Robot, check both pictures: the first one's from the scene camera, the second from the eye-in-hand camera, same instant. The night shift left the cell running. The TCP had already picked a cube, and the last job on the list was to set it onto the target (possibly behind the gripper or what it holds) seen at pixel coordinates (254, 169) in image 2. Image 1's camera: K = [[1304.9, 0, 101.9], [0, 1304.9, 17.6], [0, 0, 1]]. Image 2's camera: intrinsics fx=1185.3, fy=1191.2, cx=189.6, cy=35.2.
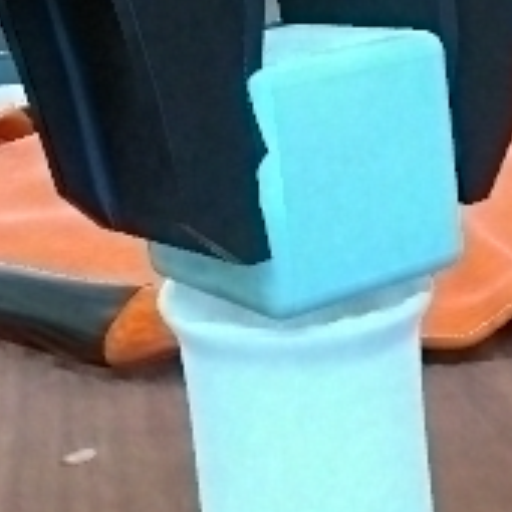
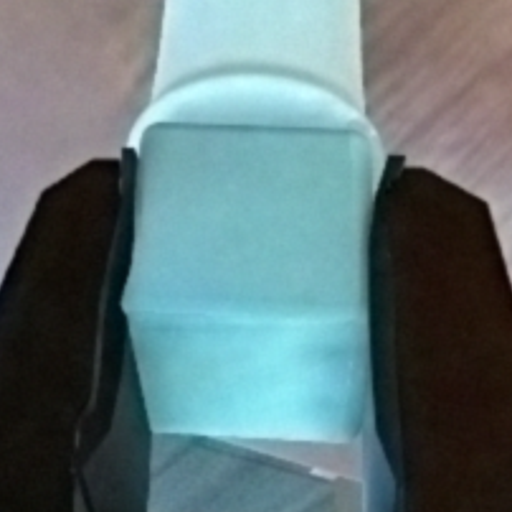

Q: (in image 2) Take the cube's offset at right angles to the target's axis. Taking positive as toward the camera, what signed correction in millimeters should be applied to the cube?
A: +1.9 mm

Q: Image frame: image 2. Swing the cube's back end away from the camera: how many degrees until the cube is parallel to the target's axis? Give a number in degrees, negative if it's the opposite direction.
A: 1

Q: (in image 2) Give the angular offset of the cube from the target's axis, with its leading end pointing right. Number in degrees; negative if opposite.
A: 0

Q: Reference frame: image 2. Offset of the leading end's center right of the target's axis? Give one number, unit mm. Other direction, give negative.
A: 0.2

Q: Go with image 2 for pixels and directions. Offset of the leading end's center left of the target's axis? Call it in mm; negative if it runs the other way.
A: -0.2

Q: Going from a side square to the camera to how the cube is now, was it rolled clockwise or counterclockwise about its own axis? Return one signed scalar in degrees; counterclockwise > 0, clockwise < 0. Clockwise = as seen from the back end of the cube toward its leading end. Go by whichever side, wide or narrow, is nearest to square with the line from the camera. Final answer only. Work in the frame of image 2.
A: 1
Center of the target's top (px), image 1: [292, 279]
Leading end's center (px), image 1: [302, 272]
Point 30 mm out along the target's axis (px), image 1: [264, 5]
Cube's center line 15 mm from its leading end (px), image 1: [287, 135]
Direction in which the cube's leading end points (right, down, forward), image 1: [0.12, 0.99, 0.10]
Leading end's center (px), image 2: [254, 187]
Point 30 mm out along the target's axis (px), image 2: [242, 417]
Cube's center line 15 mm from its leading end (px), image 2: [249, 301]
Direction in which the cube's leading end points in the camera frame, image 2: [0.07, -0.72, 0.69]
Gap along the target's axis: 1.2 mm
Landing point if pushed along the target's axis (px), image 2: [255, 179]
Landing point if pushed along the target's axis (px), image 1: [303, 283]

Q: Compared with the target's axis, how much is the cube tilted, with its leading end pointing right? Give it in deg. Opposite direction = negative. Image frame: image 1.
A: 0
